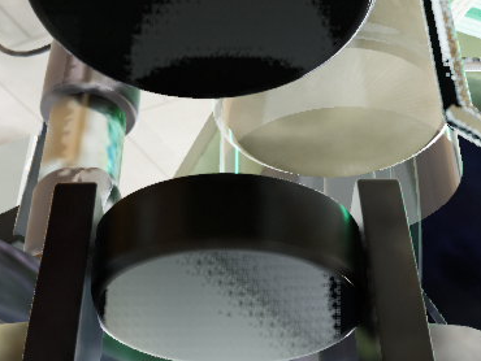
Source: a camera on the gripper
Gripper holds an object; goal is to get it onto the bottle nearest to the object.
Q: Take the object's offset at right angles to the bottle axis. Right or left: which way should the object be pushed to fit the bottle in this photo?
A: It should be pushed to the right.
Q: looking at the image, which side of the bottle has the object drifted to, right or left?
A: left
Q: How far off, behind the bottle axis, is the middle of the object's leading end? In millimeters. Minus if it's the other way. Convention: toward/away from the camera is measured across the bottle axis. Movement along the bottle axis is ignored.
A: 8
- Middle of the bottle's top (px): (335, 119)
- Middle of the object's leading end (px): (227, 246)
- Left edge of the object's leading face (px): (97, 249)
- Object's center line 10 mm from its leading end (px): (227, 300)
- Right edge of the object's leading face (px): (361, 243)
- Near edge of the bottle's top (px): (339, 47)
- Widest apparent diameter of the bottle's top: 214 px
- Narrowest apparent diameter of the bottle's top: 129 px
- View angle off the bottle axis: 52.7 degrees
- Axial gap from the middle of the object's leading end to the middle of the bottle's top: 21 mm
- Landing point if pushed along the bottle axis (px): (229, 147)
